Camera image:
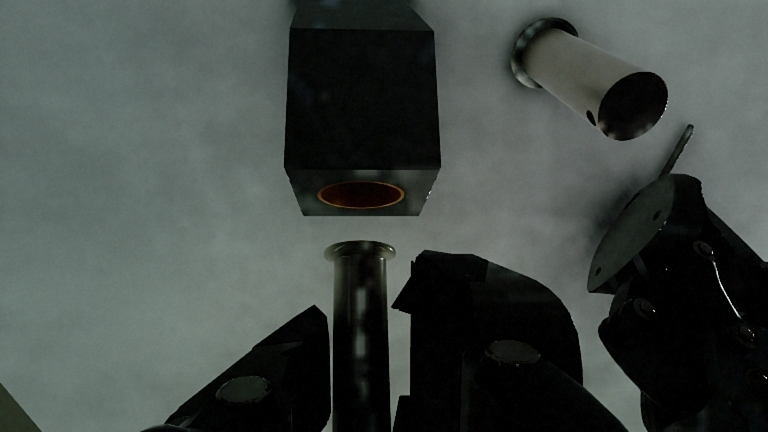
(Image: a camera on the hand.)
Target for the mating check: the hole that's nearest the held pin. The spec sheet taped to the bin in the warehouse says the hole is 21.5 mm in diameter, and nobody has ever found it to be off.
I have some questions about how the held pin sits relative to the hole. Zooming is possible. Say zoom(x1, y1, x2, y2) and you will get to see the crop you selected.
zoom(170, 102, 500, 432)
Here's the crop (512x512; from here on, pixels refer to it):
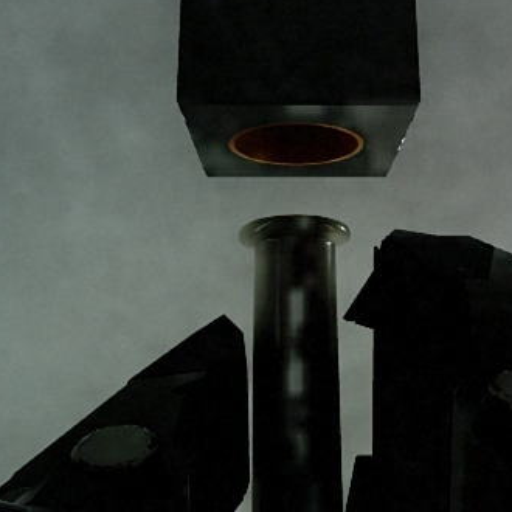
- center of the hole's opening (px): [296, 145]
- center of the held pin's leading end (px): [294, 228]
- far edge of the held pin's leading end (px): [294, 242]
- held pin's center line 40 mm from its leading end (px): [297, 482]
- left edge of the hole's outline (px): [234, 145]
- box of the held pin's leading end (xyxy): [238, 212, 350, 242]
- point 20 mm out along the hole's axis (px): [296, 260]
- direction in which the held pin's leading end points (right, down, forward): [-0.03, -0.94, 0.33]
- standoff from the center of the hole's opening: 14.3 mm
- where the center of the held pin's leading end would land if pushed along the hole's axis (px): [294, 148]

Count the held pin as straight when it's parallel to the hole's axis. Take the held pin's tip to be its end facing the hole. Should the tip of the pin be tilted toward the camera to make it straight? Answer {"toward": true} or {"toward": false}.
{"toward": true}

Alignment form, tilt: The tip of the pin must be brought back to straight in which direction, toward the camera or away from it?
The tip must be brought back 4° toward the camera.

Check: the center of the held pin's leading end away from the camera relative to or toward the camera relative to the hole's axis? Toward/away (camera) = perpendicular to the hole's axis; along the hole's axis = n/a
away

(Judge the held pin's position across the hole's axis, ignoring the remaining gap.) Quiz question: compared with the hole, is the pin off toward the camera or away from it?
Away from it
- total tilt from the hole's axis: 4 deg
